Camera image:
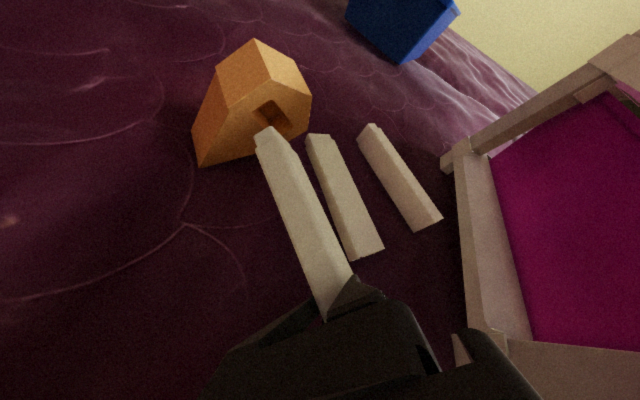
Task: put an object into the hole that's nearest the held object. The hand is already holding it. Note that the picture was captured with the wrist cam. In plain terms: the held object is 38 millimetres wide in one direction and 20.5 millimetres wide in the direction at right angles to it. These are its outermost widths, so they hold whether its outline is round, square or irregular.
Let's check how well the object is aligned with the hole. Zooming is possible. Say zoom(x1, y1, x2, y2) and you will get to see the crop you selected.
zoom(140, 30, 470, 360)
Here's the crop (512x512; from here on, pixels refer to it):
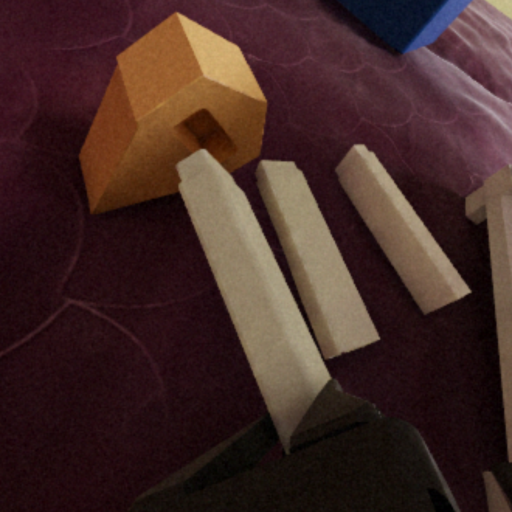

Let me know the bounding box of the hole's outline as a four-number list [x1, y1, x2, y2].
[168, 105, 240, 169]

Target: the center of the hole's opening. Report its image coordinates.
(207,141)

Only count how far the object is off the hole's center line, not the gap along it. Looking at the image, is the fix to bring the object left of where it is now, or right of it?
The fix is to bring it right.

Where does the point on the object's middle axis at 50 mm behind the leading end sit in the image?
(244,258)

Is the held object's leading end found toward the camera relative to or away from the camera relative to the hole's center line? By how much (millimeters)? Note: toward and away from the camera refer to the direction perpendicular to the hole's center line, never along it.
Toward, 6.6 mm

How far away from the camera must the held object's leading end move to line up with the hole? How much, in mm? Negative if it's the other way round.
6.6

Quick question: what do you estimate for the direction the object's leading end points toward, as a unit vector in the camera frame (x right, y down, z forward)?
[-0.41, -0.87, 0.26]

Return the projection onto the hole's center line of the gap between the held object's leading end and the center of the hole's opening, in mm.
25.0 mm

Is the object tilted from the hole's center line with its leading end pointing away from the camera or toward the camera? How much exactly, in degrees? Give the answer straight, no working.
Toward, 4 degrees

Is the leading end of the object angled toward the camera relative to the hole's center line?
Yes

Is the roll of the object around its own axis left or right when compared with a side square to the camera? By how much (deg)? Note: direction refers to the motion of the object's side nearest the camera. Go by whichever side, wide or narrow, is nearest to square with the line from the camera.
Left, 16 degrees

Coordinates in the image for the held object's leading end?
(206,172)

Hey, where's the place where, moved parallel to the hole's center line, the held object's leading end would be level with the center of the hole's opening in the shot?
(192,136)
